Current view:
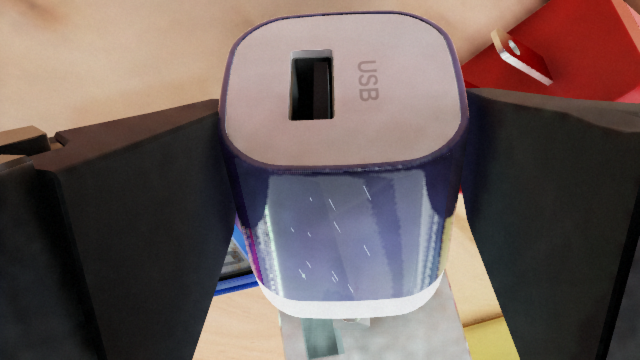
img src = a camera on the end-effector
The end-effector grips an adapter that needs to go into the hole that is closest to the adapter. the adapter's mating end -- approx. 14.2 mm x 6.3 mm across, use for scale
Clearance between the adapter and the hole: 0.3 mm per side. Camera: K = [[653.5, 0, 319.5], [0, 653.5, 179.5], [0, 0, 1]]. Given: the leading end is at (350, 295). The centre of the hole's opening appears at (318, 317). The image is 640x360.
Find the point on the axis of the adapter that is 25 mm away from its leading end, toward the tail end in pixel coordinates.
(346, 211)
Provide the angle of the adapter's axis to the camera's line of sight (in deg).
31
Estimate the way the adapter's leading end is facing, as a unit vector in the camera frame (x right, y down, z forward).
[0.06, 0.65, 0.76]
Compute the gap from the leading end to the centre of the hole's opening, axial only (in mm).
4.2
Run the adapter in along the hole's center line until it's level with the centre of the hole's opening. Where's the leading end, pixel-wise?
(349, 303)
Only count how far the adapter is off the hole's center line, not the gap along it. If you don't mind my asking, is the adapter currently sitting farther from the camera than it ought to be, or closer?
farther
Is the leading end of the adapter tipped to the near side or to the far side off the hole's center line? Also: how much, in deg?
10° to the near side
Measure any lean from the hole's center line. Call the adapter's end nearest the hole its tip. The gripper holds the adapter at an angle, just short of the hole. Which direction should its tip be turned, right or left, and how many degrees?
Left, 6 degrees
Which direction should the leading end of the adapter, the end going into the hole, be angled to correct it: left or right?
left
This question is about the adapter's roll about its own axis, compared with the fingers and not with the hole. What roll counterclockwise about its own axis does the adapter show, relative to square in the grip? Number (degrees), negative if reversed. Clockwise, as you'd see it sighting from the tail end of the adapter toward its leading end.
0
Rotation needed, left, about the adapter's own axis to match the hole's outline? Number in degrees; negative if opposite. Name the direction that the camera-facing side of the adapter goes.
-10
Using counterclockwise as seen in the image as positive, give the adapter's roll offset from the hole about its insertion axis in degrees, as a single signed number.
-10
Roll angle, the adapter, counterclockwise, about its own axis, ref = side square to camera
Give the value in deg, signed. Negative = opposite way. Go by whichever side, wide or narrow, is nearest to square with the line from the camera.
-1
